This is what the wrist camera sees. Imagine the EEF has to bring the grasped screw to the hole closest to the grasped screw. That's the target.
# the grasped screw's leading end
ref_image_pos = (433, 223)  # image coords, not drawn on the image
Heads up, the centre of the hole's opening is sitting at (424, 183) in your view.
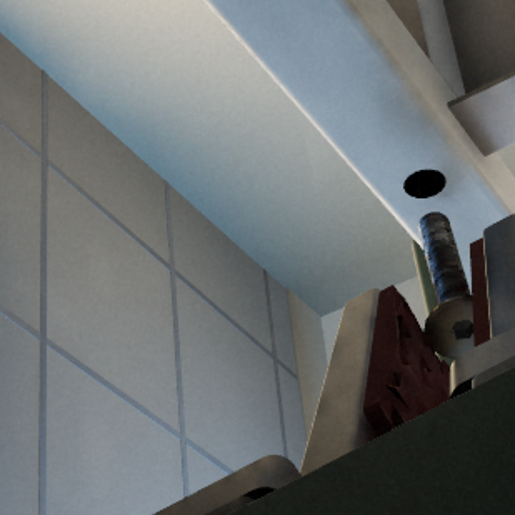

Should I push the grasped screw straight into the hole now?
Not yet. Swing the grasped screw's tail end 2° left and 15° to the far side, pivoting on its leading end. Move the grasped screw 3.9 mm to the near side. Then guide it straight in.
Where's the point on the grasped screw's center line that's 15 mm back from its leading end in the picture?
(449, 282)
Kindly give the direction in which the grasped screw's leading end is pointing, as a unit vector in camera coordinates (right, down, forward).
[-0.18, -0.59, 0.79]
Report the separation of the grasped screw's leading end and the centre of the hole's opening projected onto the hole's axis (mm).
4.5
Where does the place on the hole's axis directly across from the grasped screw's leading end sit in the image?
(429, 206)
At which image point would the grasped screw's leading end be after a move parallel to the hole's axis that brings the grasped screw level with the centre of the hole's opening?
(428, 200)
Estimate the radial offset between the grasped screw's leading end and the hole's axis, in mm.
3.9
